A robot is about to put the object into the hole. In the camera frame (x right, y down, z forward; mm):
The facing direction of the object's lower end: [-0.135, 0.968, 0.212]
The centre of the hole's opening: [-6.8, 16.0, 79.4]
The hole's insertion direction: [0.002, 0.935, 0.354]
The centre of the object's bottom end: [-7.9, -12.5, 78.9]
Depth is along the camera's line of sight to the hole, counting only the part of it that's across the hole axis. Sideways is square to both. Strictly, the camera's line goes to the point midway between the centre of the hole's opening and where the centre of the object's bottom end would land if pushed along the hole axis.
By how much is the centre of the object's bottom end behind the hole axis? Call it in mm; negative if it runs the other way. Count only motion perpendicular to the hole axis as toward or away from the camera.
9.7
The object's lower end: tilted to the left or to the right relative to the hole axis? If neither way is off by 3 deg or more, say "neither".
left
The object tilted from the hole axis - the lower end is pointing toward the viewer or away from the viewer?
toward
